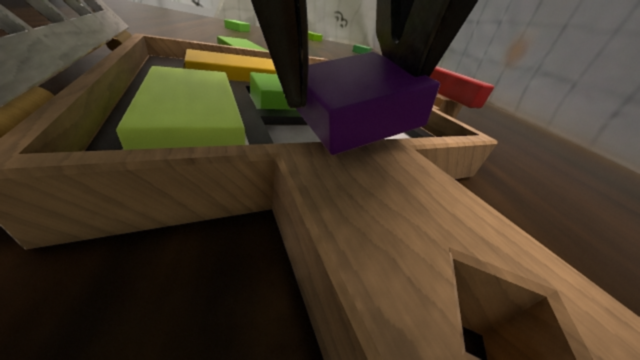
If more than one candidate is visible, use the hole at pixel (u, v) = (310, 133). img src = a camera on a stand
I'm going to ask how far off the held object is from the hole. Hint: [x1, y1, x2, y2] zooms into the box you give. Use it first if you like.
[210, 0, 560, 350]
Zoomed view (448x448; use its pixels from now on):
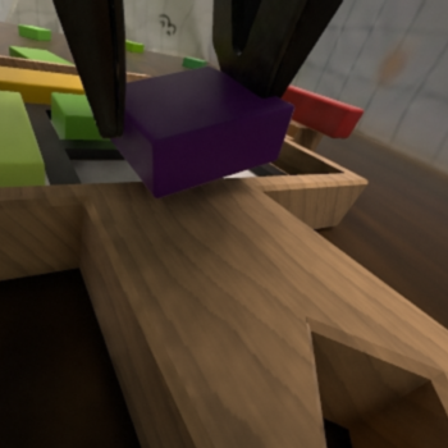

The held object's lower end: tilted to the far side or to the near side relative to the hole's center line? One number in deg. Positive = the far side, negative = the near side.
+10

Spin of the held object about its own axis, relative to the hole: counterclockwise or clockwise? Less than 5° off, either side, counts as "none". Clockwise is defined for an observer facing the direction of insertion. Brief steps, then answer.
Across its lower end, its midline runs from (127, 163) to (236, 133)
Matched to the hole, that would run from (126, 163) to (236, 133)
So it's rolled about 1° counterclockwise
Answer: none

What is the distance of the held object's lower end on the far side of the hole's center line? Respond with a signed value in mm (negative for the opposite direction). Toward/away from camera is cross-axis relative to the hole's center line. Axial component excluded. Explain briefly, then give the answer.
Lower end at (184, 147), hole at (128, 170)
Gap along the axis ≈ 13.5 mm
Pushed straight in, it lands at (170, 200)
Its miss has a component of 19.9 px to the near side
Scale that way ≈ 1.74 px/mm
Offset = 19.9 / 1.74 = 11.4 mm
Answer: -11.4

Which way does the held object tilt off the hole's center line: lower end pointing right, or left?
Right

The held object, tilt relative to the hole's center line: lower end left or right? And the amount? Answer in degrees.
Right, 12°

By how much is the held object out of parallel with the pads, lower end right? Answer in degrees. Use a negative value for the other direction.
0

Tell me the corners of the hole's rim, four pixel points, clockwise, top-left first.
(63, 148), (153, 149), (201, 195), (90, 203)

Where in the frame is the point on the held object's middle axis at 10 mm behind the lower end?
(187, 100)

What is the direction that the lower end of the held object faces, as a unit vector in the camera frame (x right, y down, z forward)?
[0.05, 0.70, 0.71]

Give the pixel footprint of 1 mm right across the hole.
3.6

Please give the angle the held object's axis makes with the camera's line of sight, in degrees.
61°

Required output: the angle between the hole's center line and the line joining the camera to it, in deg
65°

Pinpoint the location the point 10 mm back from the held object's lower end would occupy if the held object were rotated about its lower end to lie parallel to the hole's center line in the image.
(198, 99)

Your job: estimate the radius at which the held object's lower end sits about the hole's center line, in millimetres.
16.7 mm
